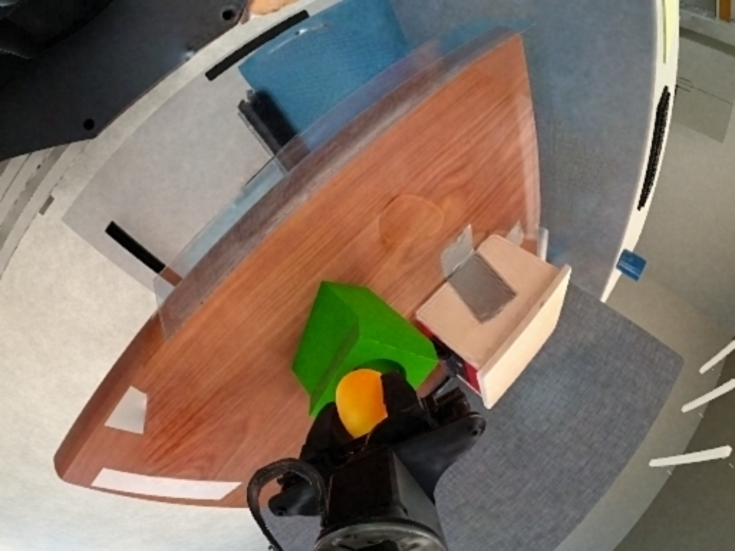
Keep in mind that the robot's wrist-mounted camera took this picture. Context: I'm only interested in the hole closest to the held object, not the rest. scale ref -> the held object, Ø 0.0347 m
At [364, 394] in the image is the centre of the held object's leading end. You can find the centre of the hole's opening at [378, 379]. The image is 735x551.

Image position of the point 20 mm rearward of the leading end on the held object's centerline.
[364, 409]

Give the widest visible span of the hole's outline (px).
57

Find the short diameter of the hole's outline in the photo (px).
38

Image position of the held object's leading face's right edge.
[393, 391]

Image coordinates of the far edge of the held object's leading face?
[367, 419]

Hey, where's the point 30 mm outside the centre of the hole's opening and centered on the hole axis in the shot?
[383, 416]

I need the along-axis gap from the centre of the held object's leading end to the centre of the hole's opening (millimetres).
11

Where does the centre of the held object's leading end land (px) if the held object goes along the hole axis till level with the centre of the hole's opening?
[363, 381]

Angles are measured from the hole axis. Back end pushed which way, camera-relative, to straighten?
Away from the camera.

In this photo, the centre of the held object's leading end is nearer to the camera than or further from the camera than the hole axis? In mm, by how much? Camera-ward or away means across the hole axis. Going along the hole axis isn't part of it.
1 mm further

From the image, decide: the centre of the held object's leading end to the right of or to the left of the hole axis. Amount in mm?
9 mm left

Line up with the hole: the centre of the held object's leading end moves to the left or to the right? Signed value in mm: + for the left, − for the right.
-9

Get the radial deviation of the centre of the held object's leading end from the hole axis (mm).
9
